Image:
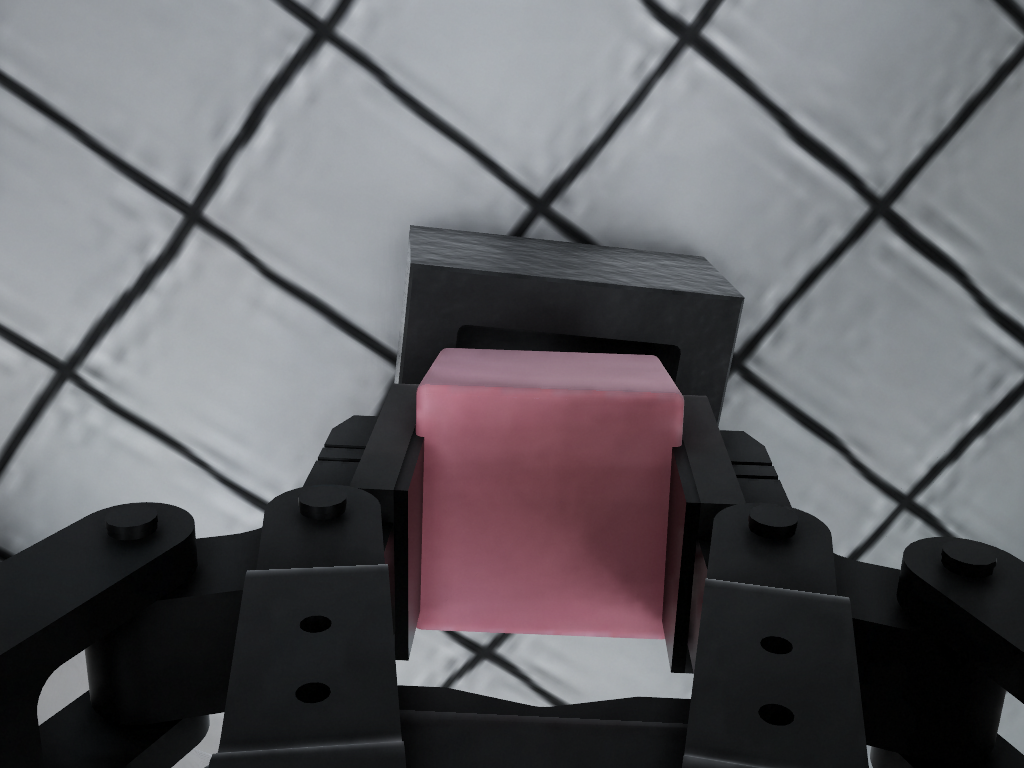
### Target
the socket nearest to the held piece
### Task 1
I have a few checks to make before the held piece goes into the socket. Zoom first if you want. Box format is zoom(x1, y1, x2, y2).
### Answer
zoom(290, 190, 770, 670)
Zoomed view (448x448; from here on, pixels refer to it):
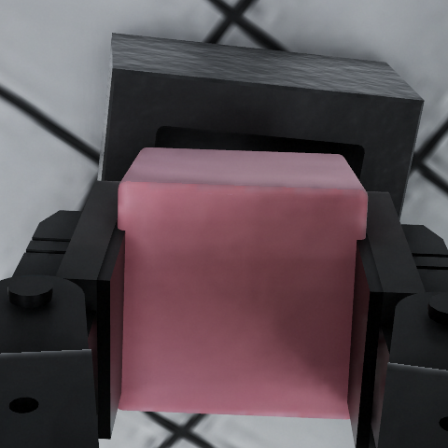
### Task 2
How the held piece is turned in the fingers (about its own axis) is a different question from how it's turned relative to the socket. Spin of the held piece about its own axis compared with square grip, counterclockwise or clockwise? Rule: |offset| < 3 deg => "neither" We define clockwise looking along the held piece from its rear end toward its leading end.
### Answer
neither
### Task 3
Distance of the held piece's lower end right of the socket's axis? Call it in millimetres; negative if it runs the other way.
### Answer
-2
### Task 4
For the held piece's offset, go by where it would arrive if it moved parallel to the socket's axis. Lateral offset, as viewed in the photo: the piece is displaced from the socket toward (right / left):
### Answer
Left
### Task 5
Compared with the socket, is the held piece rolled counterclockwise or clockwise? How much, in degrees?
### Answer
counterclockwise, 5.3 deg
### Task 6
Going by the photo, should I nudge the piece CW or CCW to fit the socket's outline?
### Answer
Nudge it 5.3° CW.
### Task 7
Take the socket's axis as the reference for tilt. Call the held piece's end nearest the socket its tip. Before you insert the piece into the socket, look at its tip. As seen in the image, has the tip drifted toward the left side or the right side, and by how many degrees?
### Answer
The right side, 3.4 degrees
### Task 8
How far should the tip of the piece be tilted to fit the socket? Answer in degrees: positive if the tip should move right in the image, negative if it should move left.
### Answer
-3.4°
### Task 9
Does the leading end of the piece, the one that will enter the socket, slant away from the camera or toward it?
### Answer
away
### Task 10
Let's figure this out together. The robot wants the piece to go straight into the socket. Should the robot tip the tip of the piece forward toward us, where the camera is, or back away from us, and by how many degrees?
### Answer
Forward toward us, 12.0 degrees.
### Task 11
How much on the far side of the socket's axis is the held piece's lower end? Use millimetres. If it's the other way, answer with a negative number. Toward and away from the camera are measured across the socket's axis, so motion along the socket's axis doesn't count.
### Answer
-3
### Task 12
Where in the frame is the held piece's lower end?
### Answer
(238, 246)
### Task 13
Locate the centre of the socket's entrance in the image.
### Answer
(248, 230)
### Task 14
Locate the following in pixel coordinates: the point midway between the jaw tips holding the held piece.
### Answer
(238, 262)
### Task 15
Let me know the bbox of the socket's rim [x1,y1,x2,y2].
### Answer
[135, 125, 366, 327]
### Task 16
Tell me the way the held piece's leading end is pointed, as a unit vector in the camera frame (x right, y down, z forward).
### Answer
[0.03, -0.17, 0.98]
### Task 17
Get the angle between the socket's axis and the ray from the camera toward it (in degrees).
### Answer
24.1 deg
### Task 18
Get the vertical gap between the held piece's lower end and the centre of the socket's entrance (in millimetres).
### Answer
12 mm
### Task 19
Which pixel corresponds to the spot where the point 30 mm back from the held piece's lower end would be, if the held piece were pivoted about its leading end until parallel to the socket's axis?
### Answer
(263, 335)
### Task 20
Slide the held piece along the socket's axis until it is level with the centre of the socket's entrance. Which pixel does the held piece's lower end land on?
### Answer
(231, 219)
